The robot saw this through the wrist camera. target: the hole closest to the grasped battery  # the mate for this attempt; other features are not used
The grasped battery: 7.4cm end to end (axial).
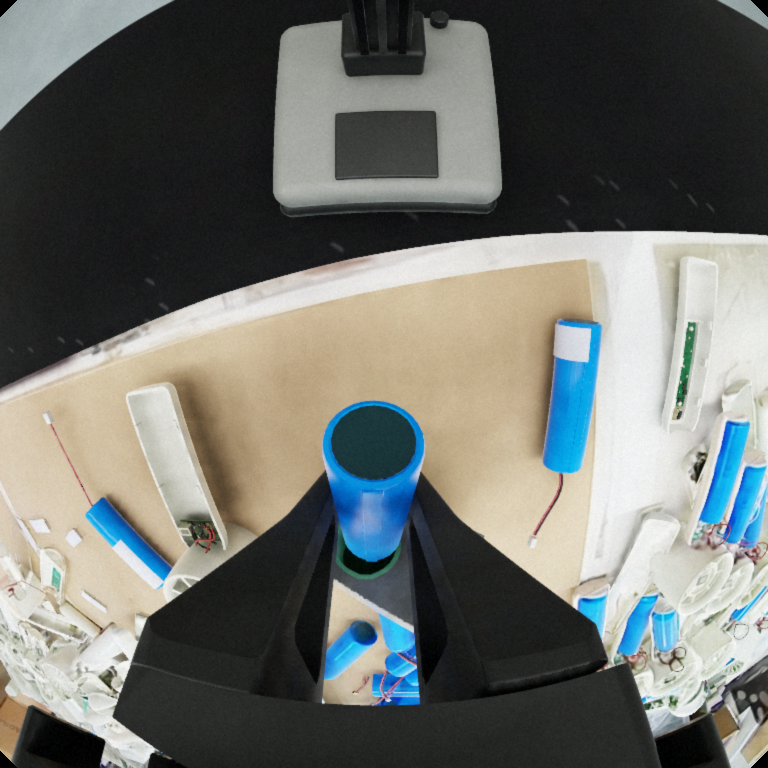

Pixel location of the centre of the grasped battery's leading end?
(372, 534)
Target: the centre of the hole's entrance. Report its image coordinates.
(365, 545)
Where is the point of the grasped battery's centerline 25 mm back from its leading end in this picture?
(372, 515)
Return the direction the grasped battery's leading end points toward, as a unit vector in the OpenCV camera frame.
[-0.03, 0.62, 0.78]
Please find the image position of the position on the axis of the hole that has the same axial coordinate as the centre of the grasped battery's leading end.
(365, 544)
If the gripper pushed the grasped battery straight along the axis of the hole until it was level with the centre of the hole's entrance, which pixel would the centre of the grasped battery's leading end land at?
(372, 535)
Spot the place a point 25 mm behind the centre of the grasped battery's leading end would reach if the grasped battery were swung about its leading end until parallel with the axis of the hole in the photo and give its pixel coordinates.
(367, 512)
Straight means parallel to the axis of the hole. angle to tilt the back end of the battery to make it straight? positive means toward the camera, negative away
-3°
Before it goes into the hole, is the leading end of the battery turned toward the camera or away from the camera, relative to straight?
away
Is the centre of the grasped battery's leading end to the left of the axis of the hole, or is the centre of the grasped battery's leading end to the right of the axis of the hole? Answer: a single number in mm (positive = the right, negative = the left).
3
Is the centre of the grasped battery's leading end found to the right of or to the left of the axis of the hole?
right
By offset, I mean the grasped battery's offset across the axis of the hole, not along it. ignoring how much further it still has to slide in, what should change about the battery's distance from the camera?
make it closer
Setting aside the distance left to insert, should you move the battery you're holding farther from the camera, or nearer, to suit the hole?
Nearer
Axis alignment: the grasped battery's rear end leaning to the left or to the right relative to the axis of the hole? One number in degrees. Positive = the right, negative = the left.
3
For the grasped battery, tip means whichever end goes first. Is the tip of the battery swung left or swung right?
It's swung left.
